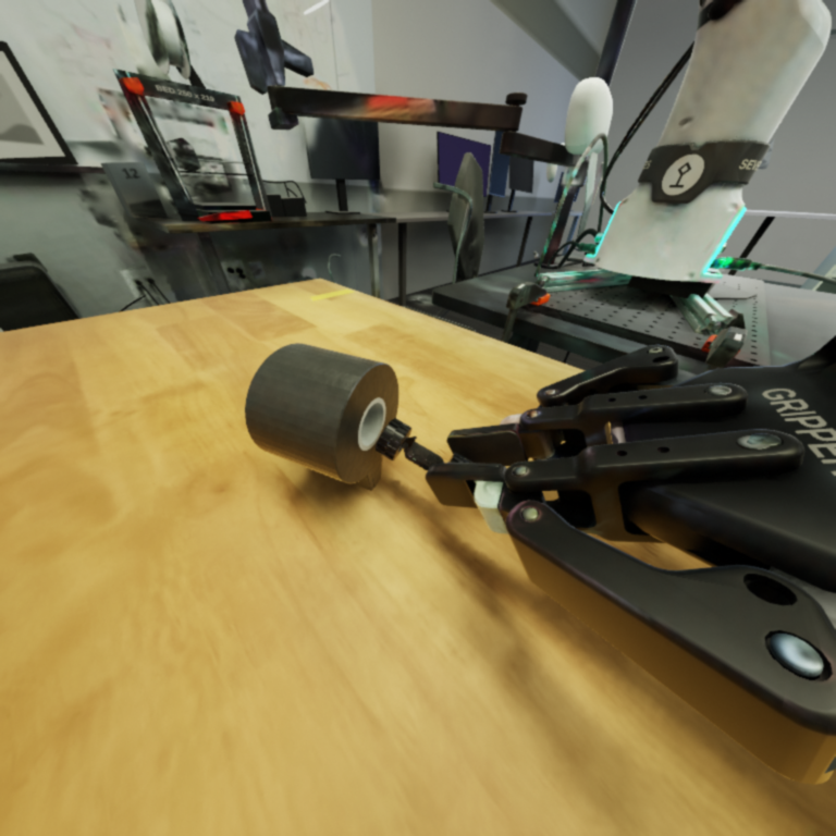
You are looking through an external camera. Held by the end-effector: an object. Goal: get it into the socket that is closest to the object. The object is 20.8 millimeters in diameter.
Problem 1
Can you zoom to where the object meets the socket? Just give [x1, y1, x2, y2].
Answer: [320, 370, 440, 490]
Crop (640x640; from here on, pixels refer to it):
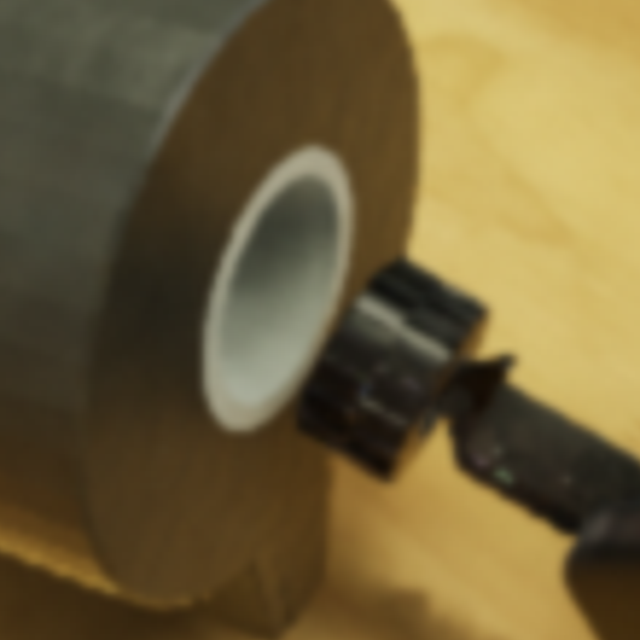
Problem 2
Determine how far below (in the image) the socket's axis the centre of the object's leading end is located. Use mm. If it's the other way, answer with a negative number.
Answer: 3.0
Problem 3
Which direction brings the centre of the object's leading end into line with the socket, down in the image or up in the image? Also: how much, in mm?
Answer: 3.0 mm up
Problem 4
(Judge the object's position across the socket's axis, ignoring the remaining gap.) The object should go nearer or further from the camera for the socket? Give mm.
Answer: Nearer, 5.8 mm.
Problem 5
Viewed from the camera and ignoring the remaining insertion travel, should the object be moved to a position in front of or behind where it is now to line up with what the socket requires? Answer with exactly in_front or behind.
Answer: in_front
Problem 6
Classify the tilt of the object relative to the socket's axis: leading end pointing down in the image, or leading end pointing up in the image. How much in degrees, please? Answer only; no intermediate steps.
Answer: 12.2 deg up
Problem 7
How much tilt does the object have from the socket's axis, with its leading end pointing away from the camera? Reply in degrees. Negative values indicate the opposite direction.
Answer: -9.4
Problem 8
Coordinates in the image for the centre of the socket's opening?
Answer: (283, 290)
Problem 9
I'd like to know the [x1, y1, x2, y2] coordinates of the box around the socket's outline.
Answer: [219, 174, 340, 404]
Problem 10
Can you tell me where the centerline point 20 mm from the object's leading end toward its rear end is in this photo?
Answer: (517, 440)
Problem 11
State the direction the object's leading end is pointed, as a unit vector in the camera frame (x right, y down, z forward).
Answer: [-0.87, -0.49, 0.12]
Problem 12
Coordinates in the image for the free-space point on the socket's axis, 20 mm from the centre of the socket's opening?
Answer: (467, 347)
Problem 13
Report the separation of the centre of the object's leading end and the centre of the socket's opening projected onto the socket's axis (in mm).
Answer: 6.0
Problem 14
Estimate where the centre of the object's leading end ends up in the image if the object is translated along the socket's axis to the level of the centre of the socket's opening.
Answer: (296, 325)
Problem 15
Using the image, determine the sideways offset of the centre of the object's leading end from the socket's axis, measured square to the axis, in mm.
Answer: 6.6
